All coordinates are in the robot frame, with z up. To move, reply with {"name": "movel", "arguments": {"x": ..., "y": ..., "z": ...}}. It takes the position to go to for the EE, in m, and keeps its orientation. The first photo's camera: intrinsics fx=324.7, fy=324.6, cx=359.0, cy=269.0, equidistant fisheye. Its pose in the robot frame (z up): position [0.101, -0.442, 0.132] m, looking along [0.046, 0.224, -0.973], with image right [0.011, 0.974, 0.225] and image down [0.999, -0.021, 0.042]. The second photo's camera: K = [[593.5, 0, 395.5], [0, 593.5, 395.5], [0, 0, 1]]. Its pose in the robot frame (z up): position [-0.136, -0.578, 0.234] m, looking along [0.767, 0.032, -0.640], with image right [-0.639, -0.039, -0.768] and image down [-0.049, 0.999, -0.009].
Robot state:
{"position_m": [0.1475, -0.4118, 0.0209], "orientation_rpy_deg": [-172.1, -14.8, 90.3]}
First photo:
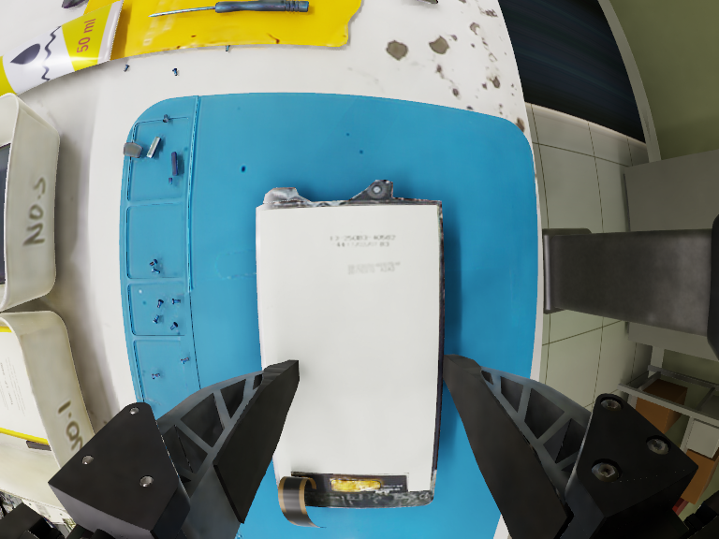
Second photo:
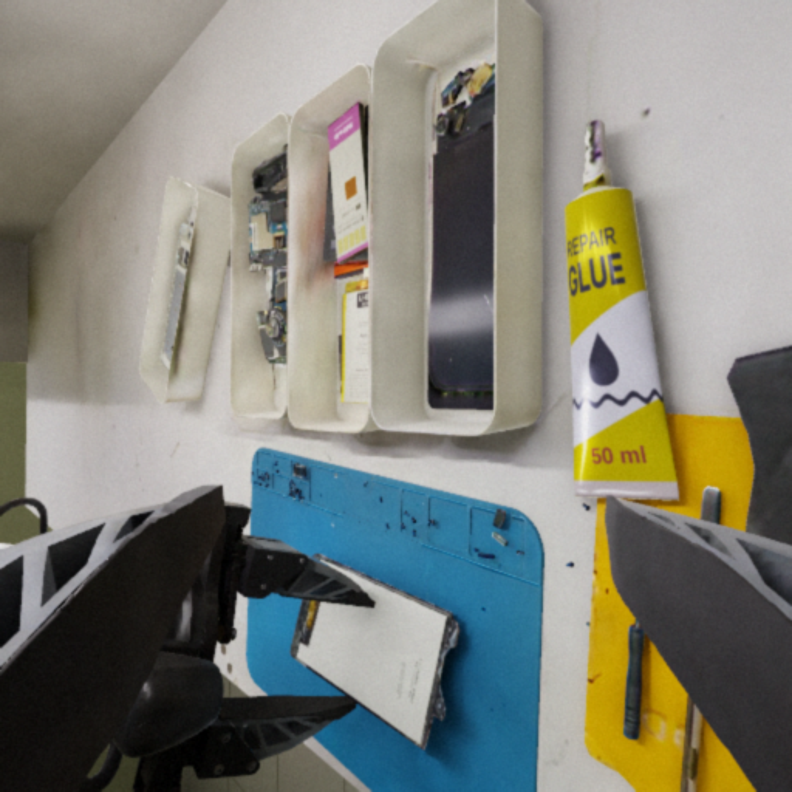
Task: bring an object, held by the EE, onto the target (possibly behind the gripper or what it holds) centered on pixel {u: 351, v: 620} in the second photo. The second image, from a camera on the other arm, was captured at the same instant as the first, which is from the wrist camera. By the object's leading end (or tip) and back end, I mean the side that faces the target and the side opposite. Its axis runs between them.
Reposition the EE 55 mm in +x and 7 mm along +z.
{"name": "movel", "arguments": {"x": 0.2025, "y": -0.4118, "z": 0.0279}}
